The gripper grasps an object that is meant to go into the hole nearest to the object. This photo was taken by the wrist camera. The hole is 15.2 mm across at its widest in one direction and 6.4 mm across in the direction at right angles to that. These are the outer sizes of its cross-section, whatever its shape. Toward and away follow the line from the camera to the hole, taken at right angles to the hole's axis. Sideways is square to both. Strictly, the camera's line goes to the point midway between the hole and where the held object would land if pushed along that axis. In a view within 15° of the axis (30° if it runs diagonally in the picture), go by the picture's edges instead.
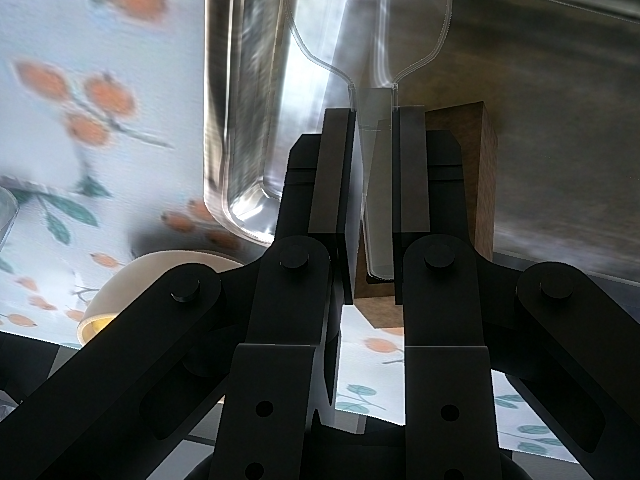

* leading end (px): (386, 278)
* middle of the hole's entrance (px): (389, 273)
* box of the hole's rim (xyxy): [365, 262, 413, 284]
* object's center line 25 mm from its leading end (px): (383, 237)
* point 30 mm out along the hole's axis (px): (350, 220)
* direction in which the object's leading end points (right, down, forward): [0.11, 0.50, 0.86]
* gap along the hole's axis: 2.7 mm
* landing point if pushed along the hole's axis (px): (390, 283)
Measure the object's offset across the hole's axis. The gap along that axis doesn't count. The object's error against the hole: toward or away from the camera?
Toward
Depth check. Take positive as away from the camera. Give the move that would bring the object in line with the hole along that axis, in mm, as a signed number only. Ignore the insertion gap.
+3.1
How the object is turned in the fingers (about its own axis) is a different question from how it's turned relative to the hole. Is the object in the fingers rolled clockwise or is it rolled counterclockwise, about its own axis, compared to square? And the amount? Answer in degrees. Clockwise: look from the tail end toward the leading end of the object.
2° clockwise
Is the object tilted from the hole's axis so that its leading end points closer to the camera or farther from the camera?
farther
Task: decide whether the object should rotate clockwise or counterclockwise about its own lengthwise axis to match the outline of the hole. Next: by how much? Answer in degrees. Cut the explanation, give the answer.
3° clockwise
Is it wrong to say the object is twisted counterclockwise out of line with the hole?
No
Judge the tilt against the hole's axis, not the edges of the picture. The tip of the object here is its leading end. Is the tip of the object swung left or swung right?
It's swung left.
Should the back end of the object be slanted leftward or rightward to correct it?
It should be slanted leftward.
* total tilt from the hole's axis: 20°
